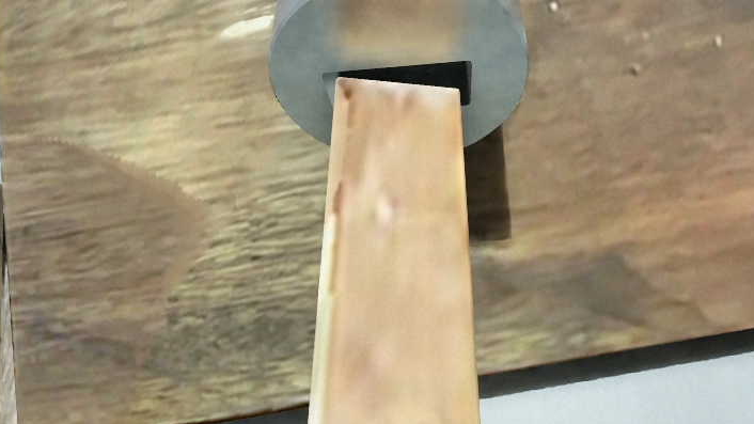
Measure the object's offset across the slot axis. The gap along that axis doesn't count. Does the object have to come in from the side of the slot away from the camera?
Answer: No

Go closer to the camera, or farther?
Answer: Farther.

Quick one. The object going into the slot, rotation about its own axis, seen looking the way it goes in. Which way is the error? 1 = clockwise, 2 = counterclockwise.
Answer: 1

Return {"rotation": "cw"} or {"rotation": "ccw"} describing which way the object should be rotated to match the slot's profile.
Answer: {"rotation": "ccw"}
